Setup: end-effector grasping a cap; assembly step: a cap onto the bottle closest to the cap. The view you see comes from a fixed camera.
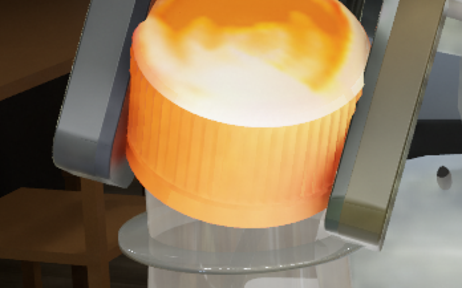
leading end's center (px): (241, 143)
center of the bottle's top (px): (246, 222)
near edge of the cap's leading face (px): (237, 227)
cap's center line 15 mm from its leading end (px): (252, 51)
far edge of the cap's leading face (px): (245, 67)
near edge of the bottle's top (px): (248, 261)
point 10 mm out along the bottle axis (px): (243, 146)
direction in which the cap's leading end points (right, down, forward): [-0.08, 0.68, 0.73]
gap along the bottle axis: 10.4 mm
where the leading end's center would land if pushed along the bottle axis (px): (245, 223)
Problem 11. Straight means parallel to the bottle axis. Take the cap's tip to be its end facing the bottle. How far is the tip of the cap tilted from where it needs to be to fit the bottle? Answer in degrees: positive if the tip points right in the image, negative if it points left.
-6.6°
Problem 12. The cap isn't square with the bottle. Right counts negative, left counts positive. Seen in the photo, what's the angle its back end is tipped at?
-6.6°
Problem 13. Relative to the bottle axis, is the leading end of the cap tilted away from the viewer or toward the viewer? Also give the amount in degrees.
away, 29.4°
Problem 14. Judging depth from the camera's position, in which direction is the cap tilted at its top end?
Toward the camera's position
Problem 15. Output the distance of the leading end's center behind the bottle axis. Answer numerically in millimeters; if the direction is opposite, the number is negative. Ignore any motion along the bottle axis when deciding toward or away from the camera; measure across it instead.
-0.4
